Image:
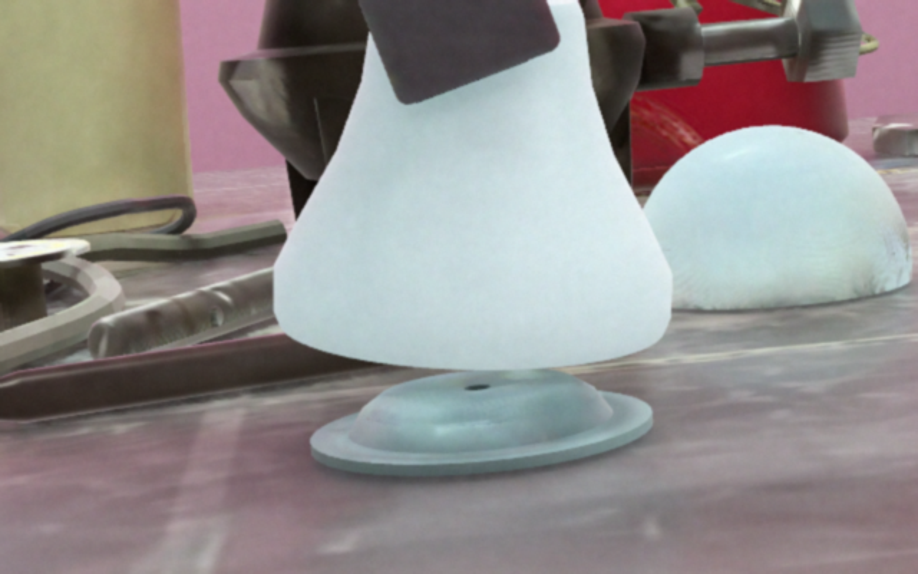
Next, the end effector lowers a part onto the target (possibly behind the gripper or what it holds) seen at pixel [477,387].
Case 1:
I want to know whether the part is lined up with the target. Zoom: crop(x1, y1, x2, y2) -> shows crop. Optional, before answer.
crop(270, 0, 790, 520)
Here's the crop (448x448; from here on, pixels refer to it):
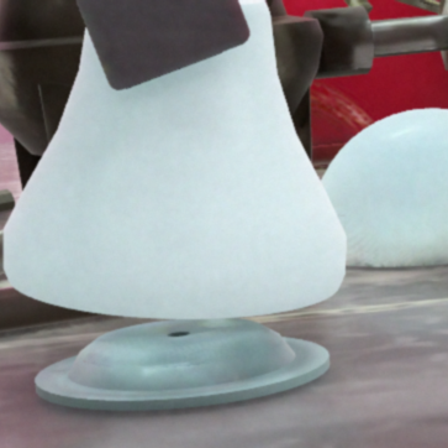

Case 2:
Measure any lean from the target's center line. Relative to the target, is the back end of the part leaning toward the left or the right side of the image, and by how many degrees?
Toward the right side, 6.2 degrees

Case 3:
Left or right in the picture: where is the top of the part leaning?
Right

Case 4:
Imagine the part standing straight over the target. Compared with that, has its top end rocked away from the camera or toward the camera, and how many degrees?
Toward the camera, 4.4 degrees.

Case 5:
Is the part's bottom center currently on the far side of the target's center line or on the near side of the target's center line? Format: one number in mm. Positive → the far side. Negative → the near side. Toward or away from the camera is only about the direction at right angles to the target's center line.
0
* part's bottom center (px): (173, 277)
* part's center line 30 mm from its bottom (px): (177, 101)
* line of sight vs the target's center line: 79.3°
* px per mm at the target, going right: 5.8
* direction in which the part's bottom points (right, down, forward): [-0.02, 0.98, 0.21]
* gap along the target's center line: 10 mm
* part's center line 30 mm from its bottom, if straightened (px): (158, 101)
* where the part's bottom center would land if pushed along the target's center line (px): (178, 334)
